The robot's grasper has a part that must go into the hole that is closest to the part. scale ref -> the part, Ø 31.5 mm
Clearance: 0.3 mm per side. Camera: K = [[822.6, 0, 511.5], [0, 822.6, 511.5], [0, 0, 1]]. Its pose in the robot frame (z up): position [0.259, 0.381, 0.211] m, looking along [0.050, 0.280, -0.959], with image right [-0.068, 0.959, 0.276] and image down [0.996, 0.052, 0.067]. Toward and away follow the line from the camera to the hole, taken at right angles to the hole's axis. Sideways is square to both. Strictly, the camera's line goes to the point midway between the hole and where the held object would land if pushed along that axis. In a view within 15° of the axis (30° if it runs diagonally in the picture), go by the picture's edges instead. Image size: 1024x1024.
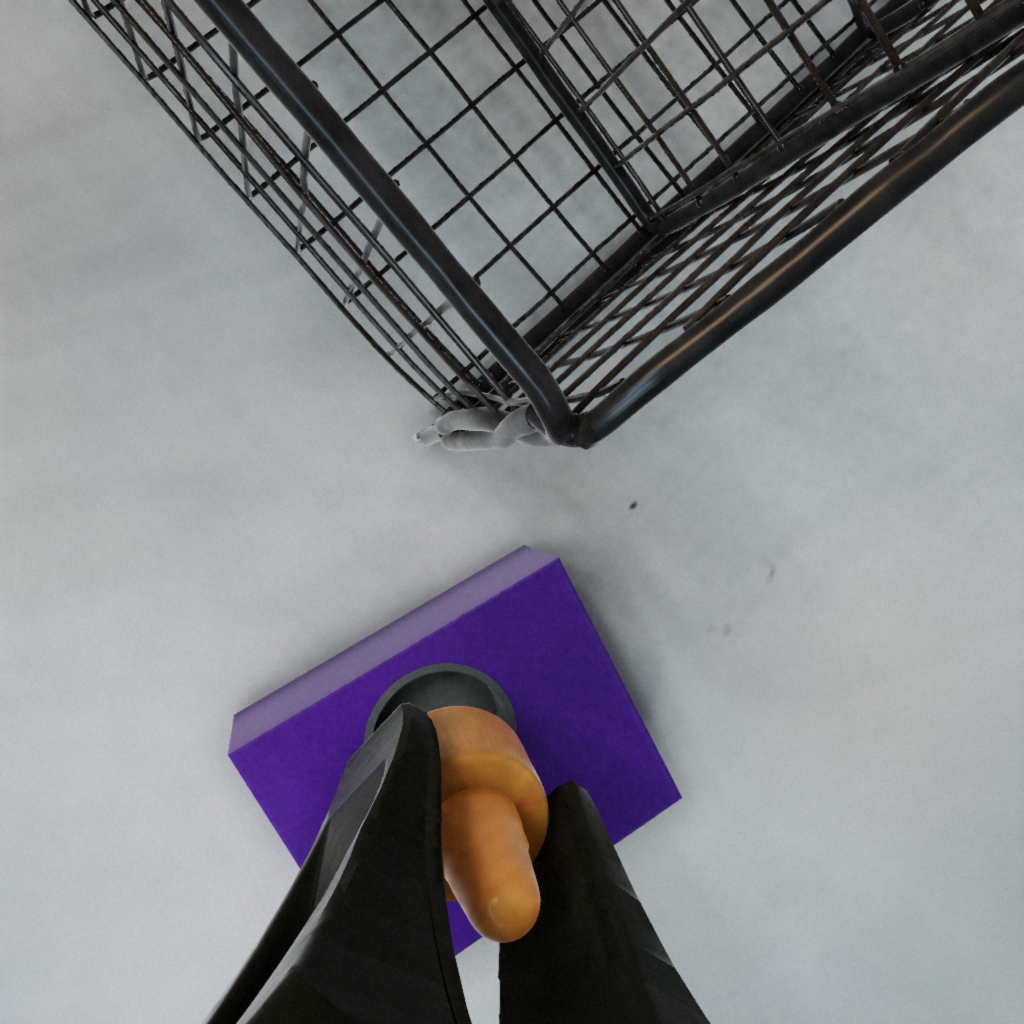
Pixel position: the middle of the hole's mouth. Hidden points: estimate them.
(442, 740)

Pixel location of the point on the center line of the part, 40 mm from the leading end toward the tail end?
(502, 898)

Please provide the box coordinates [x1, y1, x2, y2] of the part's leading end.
[374, 704, 524, 848]

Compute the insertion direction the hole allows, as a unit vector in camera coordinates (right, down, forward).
[-0.28, -0.07, 0.96]

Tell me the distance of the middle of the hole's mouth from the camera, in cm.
19.6 cm

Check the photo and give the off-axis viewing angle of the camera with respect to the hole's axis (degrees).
22°

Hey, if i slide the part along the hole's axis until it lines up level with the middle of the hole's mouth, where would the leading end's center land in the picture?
(432, 742)

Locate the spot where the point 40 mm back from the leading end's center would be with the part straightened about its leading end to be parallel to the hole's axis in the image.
(503, 872)

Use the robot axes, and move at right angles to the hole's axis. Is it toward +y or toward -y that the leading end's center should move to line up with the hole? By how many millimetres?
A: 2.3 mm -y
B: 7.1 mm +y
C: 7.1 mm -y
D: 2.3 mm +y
D

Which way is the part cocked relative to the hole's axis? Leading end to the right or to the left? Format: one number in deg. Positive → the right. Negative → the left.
3

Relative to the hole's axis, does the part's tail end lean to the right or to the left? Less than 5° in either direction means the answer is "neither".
neither

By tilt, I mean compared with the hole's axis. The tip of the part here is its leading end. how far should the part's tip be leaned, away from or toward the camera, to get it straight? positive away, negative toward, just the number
+5°

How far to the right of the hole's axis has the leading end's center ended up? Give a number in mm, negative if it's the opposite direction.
-2.2

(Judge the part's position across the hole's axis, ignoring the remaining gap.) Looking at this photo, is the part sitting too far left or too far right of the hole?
It's sitting too far left.

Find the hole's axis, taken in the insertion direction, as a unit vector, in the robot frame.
[0.00, 0.00, -1.00]

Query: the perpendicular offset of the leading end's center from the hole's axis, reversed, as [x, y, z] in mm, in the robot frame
[-0.6, 2.3, 0.0]

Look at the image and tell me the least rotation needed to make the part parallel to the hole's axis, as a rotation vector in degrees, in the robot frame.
[0, -6, 0]
